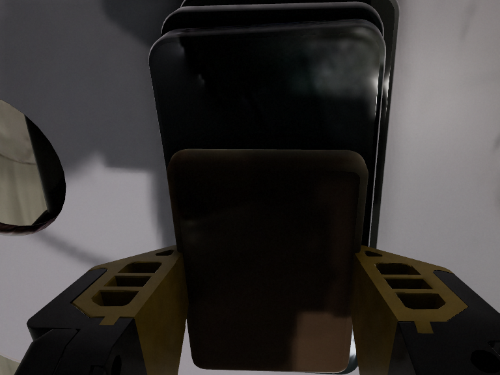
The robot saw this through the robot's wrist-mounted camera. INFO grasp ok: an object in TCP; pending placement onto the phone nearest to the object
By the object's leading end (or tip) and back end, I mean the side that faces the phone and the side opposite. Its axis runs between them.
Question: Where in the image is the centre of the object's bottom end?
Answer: [268, 262]
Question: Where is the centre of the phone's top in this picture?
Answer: [269, 238]
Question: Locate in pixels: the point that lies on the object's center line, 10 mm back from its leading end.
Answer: [268, 279]
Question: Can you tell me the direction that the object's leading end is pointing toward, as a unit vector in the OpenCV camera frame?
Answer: [0.05, -0.50, 0.87]
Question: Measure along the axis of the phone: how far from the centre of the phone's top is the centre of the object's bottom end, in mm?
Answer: 6.6 mm
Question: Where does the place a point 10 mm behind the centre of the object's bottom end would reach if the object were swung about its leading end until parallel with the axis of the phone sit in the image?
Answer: [265, 280]
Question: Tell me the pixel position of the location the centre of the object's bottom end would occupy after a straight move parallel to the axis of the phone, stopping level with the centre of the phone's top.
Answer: [270, 251]
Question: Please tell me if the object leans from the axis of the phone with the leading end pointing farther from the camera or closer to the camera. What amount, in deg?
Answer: Farther, 1 degree
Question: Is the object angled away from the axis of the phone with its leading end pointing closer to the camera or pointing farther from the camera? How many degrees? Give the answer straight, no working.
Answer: Farther, 1 degree
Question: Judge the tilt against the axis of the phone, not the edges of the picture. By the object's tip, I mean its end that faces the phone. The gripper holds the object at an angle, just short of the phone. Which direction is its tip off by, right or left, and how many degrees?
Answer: Left, 5 degrees
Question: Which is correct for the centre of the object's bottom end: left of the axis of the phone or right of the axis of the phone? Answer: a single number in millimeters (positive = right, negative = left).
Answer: 1.1
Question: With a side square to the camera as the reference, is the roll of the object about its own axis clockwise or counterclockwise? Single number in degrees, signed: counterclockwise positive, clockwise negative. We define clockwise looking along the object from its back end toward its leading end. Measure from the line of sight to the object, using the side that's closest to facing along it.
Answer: 2
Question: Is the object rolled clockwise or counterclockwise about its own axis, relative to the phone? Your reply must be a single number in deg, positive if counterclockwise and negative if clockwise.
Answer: -1
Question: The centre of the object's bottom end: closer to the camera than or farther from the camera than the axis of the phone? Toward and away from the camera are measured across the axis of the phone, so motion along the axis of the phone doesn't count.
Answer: Farther
